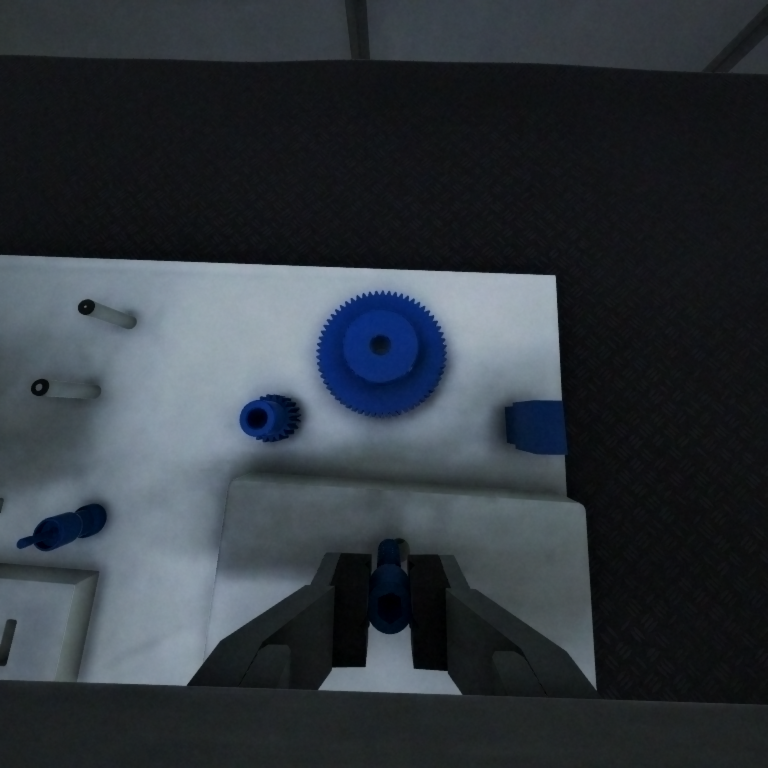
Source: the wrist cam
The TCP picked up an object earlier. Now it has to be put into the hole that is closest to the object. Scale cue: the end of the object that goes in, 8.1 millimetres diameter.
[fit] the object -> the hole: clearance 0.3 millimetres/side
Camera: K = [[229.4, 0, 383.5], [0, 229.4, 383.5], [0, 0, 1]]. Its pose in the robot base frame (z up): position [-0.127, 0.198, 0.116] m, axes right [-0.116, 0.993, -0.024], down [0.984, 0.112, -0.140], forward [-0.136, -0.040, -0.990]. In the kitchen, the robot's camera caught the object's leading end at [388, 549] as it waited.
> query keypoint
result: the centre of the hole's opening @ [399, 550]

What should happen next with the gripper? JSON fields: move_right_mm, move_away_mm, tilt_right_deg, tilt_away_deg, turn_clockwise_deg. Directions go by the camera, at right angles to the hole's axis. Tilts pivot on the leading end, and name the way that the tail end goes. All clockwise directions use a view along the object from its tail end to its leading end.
{"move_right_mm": 4.2, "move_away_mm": 3.8, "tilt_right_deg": -1, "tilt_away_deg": 0, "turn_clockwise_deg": 0}
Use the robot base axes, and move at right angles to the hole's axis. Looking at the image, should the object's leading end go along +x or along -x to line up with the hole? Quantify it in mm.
+x, 3 mm
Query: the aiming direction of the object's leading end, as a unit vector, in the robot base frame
[0.01, -0.01, -1.00]
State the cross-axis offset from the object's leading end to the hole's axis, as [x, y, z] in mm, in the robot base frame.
[3.1, 4.7, 0.0]
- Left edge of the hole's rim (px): [388, 550]
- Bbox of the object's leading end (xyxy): [377, 537, 399, 561]
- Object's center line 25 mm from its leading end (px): [389, 600]
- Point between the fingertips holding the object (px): [389, 574]
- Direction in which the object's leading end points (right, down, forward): [0.01, 0.15, 0.99]
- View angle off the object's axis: 27 deg
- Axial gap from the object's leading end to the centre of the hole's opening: 6 mm
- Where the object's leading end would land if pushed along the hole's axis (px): [388, 540]
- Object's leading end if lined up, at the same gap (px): [399, 559]
